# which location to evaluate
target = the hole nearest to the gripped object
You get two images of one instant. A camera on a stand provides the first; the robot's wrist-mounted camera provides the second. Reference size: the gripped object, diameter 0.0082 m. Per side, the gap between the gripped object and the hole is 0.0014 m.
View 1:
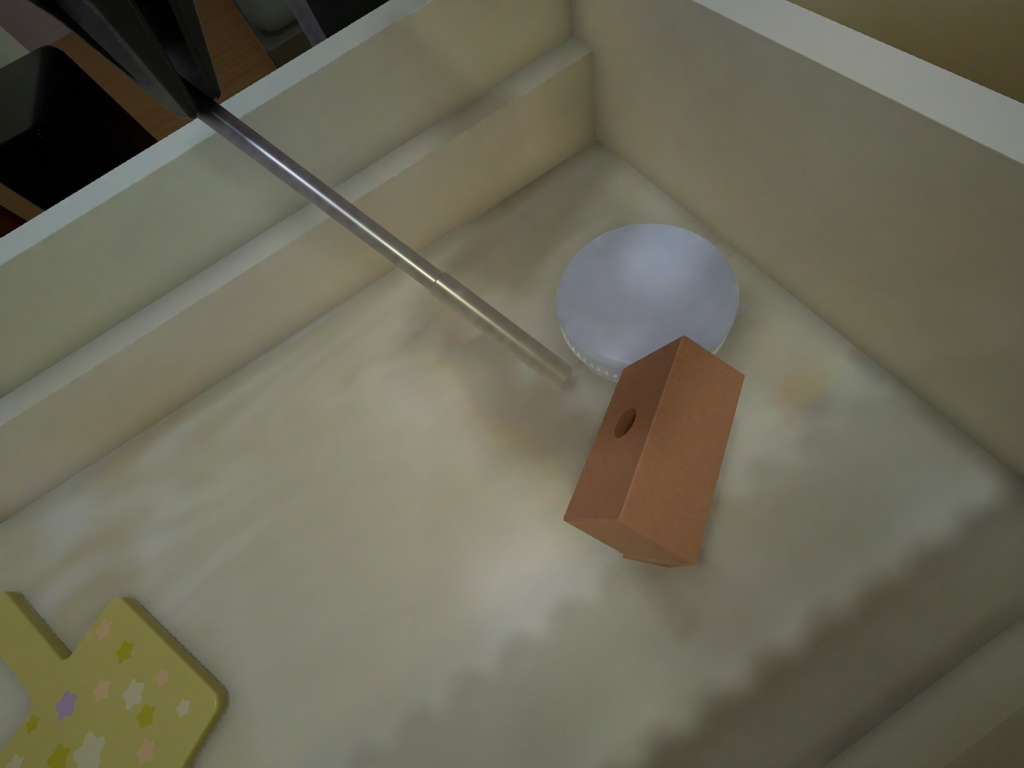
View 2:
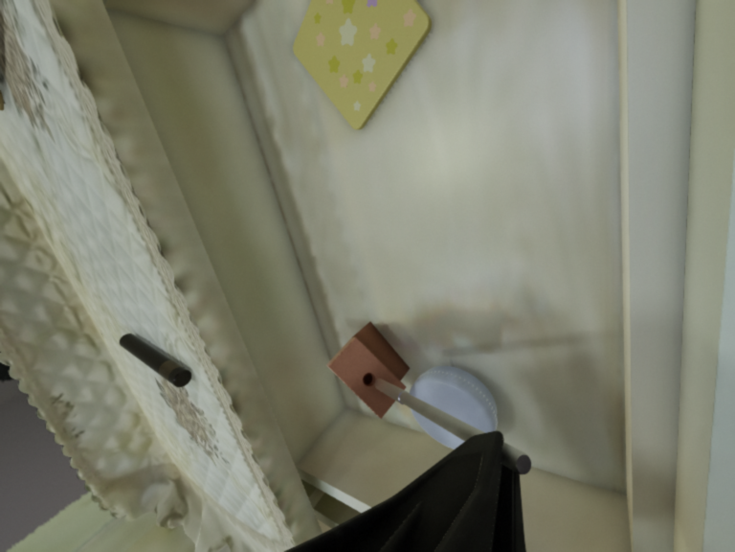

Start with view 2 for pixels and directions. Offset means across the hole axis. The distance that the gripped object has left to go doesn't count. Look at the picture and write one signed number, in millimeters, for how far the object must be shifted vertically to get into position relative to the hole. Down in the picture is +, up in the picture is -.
-1.3 mm
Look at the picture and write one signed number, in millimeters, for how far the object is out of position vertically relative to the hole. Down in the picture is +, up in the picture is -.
+1.3 mm
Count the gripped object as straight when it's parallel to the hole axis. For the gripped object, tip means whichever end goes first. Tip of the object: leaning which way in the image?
Left
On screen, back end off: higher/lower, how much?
Lower, 3.8°
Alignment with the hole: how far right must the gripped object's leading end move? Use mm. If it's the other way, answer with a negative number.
-3.1
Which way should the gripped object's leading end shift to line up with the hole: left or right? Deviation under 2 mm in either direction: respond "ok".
Left
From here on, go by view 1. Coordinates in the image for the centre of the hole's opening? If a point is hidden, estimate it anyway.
(624, 423)
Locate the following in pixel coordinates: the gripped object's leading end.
(564, 377)
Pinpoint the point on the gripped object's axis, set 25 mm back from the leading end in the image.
(501, 330)
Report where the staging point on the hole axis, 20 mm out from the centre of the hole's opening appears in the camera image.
(573, 391)
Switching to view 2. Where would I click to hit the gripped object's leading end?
(379, 384)
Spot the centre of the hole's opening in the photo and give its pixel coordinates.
(369, 379)
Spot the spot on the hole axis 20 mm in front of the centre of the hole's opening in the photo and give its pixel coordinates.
(374, 381)
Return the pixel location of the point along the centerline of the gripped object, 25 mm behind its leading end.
(390, 390)
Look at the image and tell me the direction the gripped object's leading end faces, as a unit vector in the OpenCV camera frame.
[-0.28, 0.16, 0.95]
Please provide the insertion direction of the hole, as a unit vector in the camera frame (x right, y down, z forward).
[-0.21, 0.23, 0.95]
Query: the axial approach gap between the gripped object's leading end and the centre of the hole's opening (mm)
24.4 mm
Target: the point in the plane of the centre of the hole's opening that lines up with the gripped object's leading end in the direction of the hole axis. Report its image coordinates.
(372, 381)
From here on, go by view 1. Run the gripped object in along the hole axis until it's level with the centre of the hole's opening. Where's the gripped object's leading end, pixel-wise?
(626, 415)
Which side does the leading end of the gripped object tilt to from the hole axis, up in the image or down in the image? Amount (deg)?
Down, 5.0°
